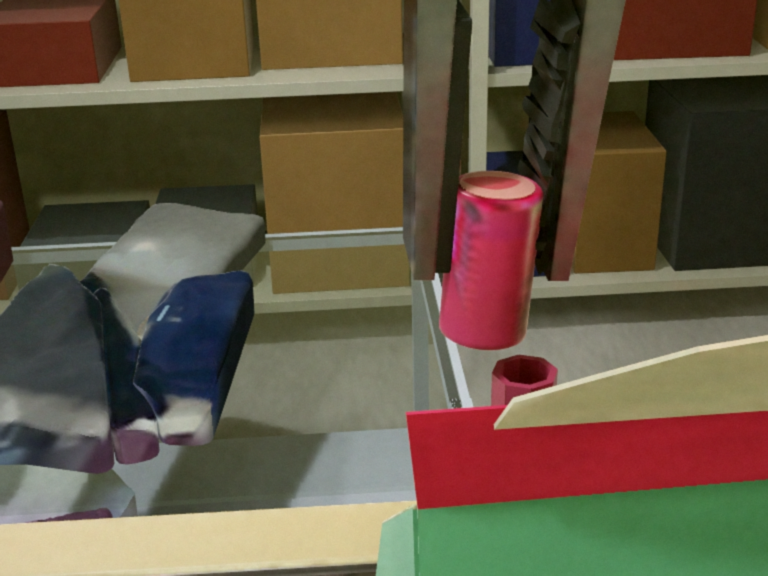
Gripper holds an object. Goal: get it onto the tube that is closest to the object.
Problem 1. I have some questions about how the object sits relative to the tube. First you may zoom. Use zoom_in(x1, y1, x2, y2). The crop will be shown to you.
zoom_in(330, 150, 690, 510)
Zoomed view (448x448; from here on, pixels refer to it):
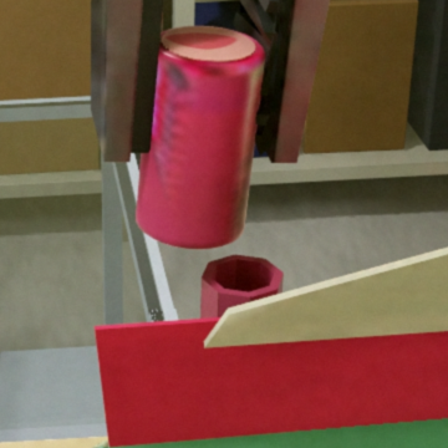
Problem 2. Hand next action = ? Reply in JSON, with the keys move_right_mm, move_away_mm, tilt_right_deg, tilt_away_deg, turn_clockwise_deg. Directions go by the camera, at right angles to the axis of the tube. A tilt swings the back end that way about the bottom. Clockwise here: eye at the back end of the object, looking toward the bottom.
{"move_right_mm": 8.4, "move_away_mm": -2.1, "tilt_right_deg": -4, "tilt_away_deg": -1, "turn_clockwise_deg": 0}
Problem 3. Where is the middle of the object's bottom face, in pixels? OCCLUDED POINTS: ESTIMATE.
(189, 224)
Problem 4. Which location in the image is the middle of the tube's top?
(242, 275)
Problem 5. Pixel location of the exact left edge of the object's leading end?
(135, 218)
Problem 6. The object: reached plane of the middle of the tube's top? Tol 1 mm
No
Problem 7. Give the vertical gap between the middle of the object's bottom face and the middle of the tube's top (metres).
0.008 m
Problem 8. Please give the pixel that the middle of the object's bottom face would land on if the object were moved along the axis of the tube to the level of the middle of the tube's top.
(188, 266)
